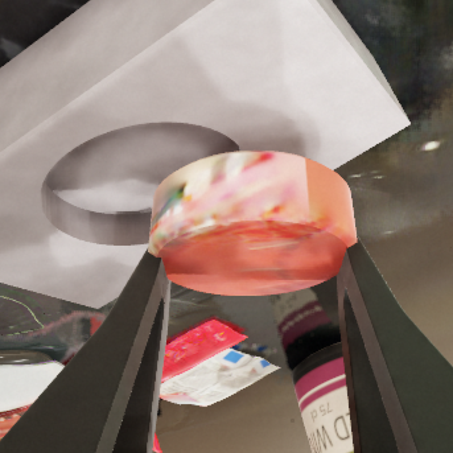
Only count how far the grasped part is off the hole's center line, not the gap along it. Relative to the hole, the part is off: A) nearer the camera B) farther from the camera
B
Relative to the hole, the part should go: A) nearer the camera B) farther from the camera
A
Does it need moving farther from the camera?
No.
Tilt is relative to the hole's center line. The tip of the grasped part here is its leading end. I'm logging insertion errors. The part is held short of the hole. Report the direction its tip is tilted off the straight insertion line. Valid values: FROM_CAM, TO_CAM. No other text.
TO_CAM
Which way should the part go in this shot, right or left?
It should go left.
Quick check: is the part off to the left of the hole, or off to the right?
It's off to the right.
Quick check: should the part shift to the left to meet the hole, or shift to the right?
It should shift to the left.
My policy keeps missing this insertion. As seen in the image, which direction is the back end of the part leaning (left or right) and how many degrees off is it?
Left, 13 degrees
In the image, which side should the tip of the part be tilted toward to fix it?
Left
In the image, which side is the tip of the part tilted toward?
Right
